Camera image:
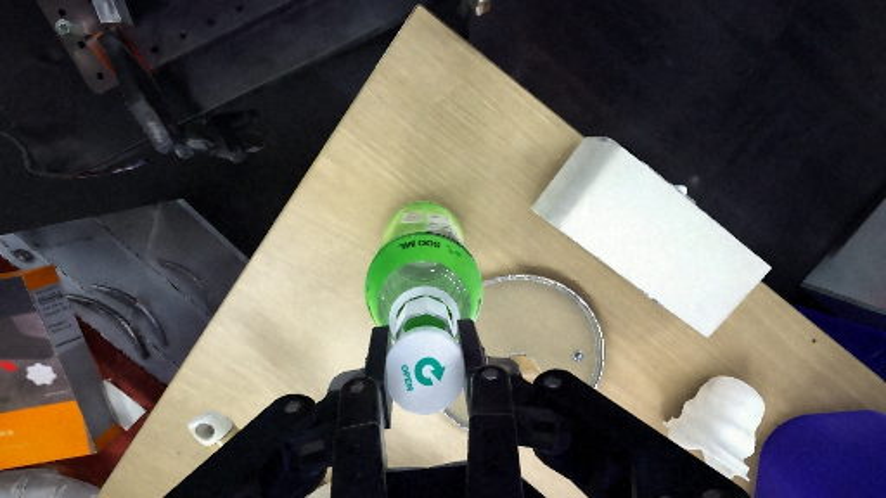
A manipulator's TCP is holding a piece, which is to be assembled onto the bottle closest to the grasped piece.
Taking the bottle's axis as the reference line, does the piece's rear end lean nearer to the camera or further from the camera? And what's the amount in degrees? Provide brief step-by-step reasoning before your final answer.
Leading end at (426, 363)
20 mm back along its center line: (425, 371)
If it were straight, that would be at (426, 391)
The difference has a component of 17.5 px nearer to the camera
At about 2.54 px/mm, that's 17.5 / 2.54 = 6.9 mm
Its rear end leans asin(6.9 / 20) = 20° that way, so its leading end points further from the camera
Final answer: nearer, 20°

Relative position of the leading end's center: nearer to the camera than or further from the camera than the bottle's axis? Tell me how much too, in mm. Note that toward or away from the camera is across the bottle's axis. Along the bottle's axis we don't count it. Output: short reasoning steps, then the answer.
Leading end at (426, 363), bottle at (424, 337)
Gap along the axis ≈ 8.9 mm
Pushed straight on, it lands at (426, 352)
Its miss has a component of 15.0 px further from the camera
Scale that way ≈ 2.19 px/mm
Offset = 15.0 / 2.19 = 6.8 mm
Final answer: further, 6.8 mm
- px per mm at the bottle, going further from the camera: 2.2
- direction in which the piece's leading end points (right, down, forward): [-0.02, 0.12, 0.99]
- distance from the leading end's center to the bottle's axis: 6.9 mm
